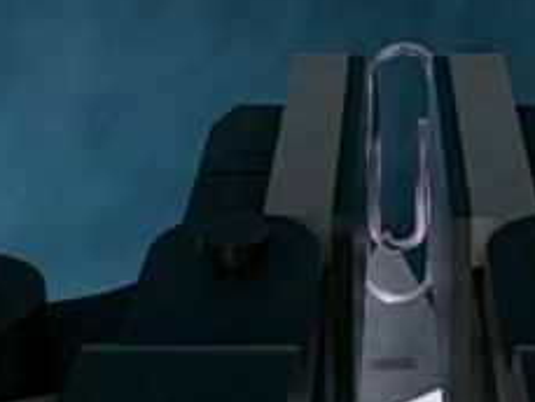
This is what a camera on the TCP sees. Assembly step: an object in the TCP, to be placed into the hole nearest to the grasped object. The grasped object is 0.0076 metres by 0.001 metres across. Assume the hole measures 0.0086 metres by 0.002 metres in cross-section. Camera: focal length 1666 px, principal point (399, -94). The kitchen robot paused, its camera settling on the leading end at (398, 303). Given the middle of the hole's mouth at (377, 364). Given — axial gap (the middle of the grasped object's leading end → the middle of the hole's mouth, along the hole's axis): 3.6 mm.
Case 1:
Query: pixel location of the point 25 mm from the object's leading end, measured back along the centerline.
(398, 80)

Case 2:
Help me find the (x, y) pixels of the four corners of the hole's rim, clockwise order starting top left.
(334, 360), (420, 356), (420, 368), (333, 373)

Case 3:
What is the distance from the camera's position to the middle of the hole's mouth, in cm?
17.0 cm

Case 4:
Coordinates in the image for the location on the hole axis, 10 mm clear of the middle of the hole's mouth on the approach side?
(367, 278)

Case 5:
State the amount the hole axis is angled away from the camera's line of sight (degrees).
53.6°

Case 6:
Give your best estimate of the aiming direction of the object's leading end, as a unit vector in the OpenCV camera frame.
[0.00, 0.93, 0.37]

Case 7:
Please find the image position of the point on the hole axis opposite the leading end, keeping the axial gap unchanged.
(373, 334)

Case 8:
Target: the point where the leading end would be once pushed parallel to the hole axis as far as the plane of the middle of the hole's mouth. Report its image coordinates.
(401, 333)

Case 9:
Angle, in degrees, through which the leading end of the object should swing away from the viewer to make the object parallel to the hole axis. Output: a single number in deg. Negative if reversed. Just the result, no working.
-0.8

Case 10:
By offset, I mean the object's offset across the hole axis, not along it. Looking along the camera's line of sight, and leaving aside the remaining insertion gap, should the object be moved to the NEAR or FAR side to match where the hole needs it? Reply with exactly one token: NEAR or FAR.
NEAR

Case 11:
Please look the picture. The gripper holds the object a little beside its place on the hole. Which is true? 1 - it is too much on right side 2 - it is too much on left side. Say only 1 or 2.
1

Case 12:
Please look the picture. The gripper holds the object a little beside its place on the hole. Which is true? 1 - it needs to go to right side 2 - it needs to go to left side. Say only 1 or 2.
2

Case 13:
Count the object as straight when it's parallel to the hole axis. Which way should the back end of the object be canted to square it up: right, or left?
It should be canted left.
